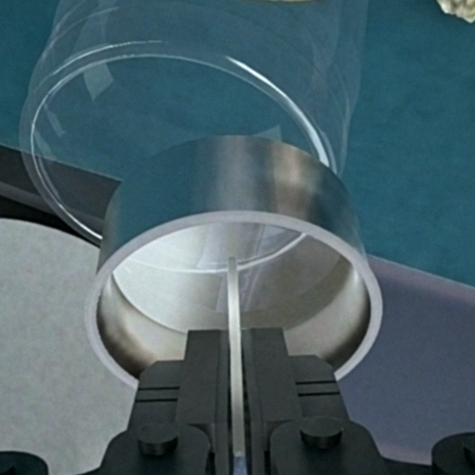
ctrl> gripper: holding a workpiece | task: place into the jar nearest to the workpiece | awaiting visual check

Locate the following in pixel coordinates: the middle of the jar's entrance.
(175, 172)
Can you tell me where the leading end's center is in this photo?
(231, 234)
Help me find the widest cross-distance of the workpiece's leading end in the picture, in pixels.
253 px
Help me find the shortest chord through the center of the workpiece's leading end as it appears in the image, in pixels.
182 px
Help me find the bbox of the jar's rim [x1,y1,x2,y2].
[38, 58, 317, 264]
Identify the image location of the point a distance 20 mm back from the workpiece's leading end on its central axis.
(234, 315)
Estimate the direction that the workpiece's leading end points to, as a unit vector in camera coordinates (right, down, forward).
[-0.04, -0.65, 0.76]
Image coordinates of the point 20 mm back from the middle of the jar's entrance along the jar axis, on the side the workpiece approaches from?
(153, 251)
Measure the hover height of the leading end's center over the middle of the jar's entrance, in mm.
8.3 mm
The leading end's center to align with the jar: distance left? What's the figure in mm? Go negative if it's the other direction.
13.0
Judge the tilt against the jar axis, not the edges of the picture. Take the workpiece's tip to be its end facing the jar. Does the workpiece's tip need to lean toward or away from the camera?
It needs to lean toward the camera.
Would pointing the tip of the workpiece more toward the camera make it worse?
No
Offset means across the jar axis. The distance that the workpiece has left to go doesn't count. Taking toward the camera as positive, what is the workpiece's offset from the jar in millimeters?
-4.0 mm
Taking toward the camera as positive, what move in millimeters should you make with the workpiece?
4.0 mm
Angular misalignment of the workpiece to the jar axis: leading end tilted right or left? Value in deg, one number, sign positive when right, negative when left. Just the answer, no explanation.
-9
